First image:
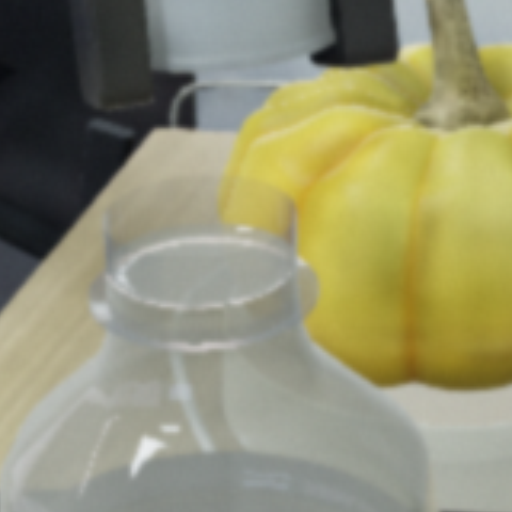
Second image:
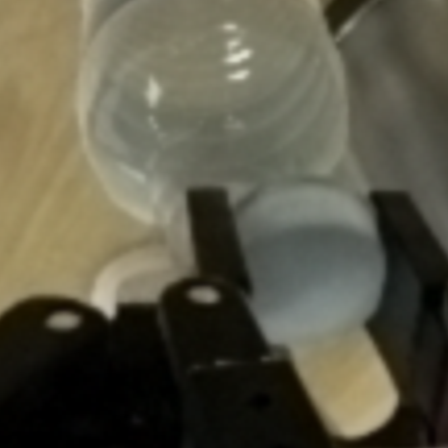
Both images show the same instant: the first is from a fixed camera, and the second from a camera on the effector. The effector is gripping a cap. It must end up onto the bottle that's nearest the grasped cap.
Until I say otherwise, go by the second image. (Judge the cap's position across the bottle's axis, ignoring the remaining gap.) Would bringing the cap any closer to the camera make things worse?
Yes
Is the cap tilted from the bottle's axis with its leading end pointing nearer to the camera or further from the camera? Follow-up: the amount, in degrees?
7° further
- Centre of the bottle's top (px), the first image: (200, 263)
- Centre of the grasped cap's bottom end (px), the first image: (230, 44)
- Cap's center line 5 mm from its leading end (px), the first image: (227, 8)
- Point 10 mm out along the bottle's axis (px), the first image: (197, 195)
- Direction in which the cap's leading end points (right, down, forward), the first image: [0.13, 0.92, 0.37]
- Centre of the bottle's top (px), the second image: (229, 231)
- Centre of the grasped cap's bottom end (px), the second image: (299, 244)
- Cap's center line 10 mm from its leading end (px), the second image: (307, 280)
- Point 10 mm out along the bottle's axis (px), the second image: (233, 266)
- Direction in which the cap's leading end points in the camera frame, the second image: [0.02, -0.53, 0.85]
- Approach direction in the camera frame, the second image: [0.00, -0.64, 0.77]
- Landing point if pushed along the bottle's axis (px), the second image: (282, 161)
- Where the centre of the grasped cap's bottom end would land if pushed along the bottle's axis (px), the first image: (236, 200)
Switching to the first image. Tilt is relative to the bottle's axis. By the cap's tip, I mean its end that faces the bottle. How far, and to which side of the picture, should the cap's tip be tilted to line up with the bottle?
2° to the left
